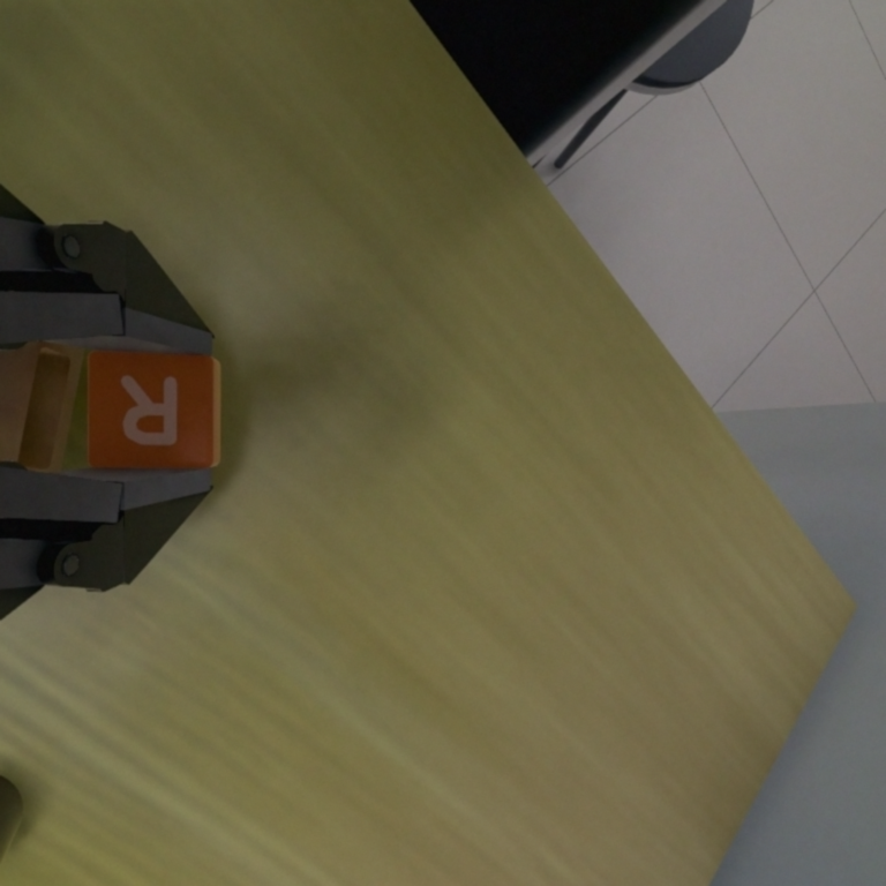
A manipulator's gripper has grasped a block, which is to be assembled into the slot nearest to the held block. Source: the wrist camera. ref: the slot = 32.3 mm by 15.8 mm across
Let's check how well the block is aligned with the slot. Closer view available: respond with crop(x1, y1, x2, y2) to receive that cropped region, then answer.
crop(0, 280, 300, 580)
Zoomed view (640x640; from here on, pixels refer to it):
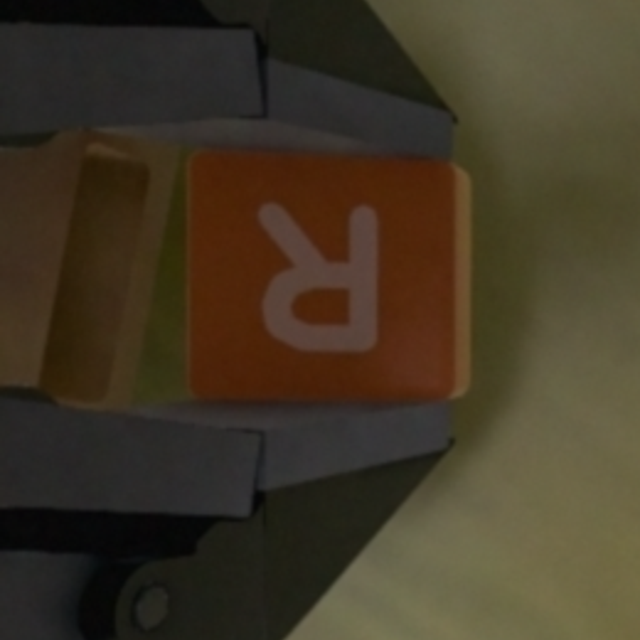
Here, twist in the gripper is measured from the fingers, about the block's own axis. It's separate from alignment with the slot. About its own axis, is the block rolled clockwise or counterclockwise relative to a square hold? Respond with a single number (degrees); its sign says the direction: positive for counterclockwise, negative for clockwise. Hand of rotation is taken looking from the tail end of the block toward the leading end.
-1
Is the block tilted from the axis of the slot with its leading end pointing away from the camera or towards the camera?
towards
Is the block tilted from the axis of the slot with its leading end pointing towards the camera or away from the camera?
towards
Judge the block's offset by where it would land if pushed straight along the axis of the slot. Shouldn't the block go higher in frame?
No
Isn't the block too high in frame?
Yes
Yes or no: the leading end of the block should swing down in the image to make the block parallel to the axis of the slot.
no
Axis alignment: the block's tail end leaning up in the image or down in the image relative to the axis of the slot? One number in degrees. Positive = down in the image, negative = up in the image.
-8
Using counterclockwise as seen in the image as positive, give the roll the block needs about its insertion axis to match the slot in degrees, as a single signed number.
-4
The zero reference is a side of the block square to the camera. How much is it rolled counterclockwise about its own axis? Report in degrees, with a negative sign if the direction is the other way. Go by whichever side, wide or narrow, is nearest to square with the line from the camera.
-2
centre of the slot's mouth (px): (96, 277)
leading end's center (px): (204, 277)
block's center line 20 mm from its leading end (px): (373, 280)
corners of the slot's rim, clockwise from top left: (86, 138), (152, 164), (105, 404), (33, 403)
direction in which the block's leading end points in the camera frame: [-0.98, -0.01, -0.21]
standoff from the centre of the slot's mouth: 12.8 mm
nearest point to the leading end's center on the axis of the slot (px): (203, 293)
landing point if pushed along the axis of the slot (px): (97, 260)
